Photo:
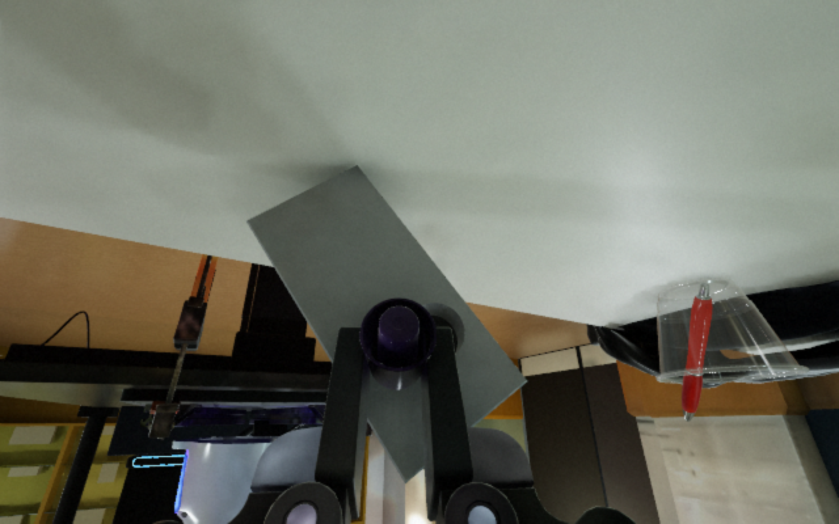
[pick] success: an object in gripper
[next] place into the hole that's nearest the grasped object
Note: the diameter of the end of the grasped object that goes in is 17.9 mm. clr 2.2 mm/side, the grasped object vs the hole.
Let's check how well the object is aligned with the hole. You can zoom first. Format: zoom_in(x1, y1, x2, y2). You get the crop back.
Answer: zoom_in(280, 260, 540, 520)
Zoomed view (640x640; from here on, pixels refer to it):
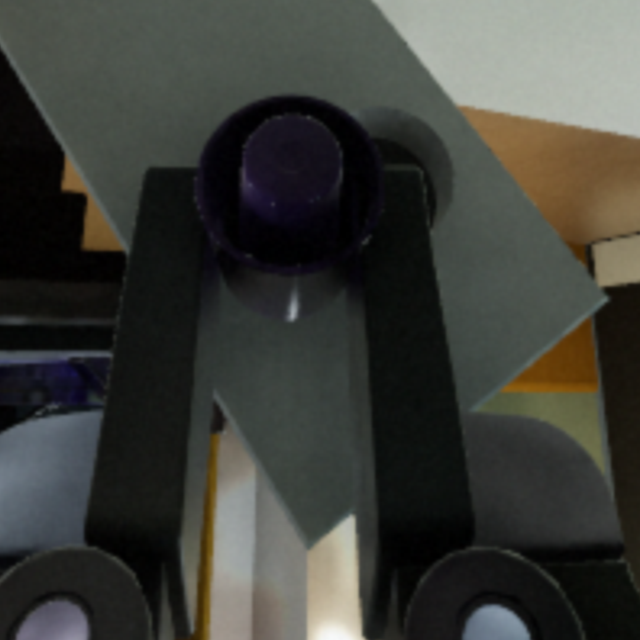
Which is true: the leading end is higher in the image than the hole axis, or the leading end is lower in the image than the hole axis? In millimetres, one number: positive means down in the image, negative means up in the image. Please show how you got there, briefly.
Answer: Leading end at (287, 251), hole at (382, 176)
Gap along the axis ≈ 24.6 mm
Pushed straight in, it lands at (286, 277)
Its miss has a component of 102.6 px down in the image
Scale that way ≈ 6.76 px/mm
Offset = 102.6 / 6.76 = 15.2 mm
Answer: 15.2
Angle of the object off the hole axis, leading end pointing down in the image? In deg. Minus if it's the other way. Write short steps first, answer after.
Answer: Leading end at (287, 251)
20 mm back along its center line: (290, 192)
If it were straight, that would be at (288, 219)
The difference has a component of 27.4 px up in the image
At about 10.01 px/mm, that's 27.4 / 10.01 = 2.7 mm
Its rear end leans asin(2.7 / 20) = 8° that way, so its leading end points down in the image
Answer: 8
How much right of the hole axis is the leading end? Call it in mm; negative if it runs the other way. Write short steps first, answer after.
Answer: Leading end at (287, 251), hole at (382, 176)
Gap along the axis ≈ 24.6 mm
Pushed straight in, it lands at (286, 277)
Its miss has a component of 95.4 px left
Scale that way ≈ 6.69 px/mm
Offset = 95.4 / 6.69 = 14.3 mm
Answer: -14.3
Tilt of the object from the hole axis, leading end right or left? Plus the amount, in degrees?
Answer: left, 1°
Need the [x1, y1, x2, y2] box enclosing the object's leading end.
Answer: [218, 186, 354, 321]
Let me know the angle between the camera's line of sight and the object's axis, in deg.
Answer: 17°
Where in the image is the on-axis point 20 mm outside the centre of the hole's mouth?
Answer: (397, 140)
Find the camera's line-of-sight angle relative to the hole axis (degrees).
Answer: 15°
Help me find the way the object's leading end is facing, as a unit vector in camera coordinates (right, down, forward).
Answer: [-0.07, 0.53, 0.84]
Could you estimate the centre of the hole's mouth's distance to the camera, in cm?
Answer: 13.8 cm
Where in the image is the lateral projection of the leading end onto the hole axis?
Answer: (402, 131)
